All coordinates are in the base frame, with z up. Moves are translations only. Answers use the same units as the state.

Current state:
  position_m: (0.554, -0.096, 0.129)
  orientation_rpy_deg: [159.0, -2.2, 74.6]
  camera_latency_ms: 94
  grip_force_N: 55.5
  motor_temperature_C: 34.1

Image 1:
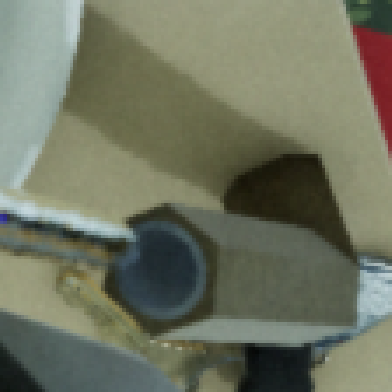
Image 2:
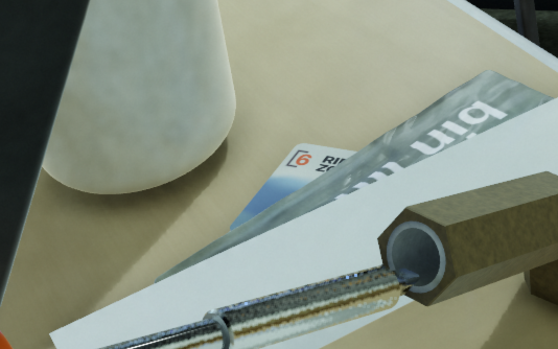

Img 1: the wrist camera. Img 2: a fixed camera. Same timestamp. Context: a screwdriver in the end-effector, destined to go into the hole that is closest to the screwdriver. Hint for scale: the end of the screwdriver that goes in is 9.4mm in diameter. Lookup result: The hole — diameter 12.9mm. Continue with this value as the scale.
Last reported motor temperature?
34.1 C
